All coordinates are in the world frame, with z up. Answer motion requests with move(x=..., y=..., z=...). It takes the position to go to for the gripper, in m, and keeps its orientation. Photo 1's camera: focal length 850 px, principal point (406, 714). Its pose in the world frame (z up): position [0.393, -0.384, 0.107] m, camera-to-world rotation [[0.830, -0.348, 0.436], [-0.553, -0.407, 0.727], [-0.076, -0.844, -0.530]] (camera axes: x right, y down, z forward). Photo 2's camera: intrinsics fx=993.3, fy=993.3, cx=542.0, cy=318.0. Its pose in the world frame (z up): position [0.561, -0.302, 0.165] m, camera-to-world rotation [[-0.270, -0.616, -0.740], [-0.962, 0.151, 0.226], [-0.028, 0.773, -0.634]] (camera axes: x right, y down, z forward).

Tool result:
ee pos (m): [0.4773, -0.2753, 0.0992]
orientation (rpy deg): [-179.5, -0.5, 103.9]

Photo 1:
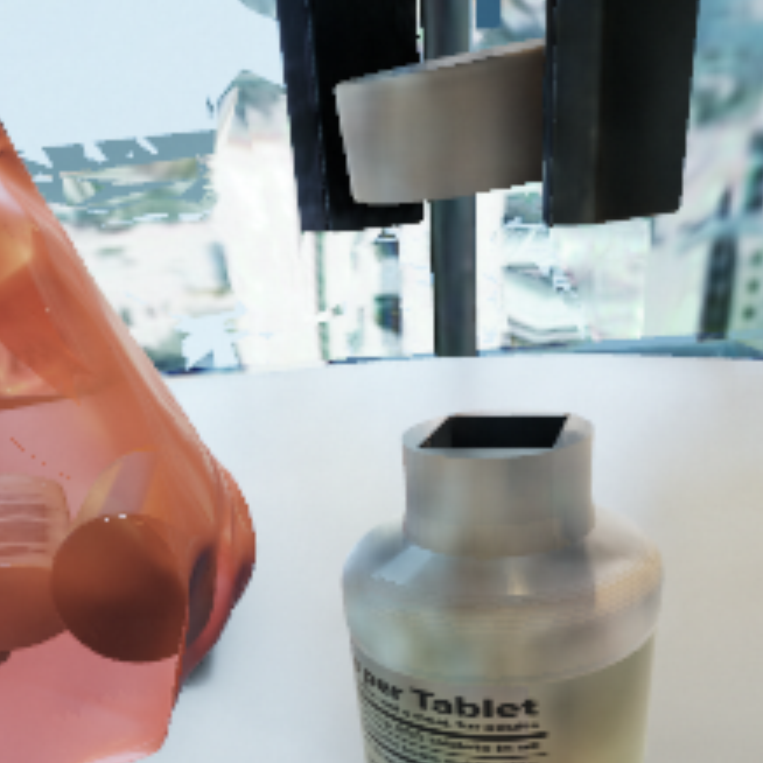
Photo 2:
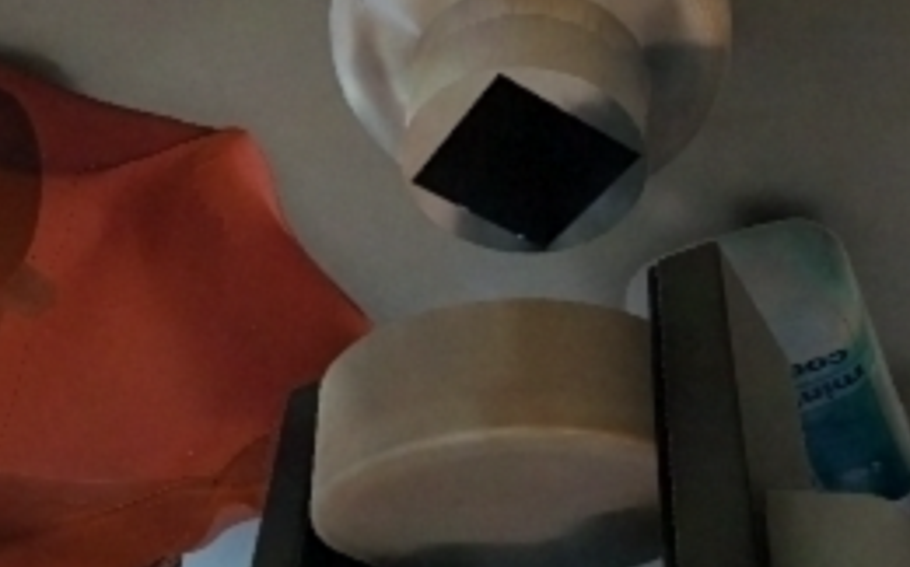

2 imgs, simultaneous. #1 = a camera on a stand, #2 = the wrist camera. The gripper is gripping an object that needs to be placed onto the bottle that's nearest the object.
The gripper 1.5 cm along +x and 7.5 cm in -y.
move(x=0.4923, y=-0.3503, z=0.0992)
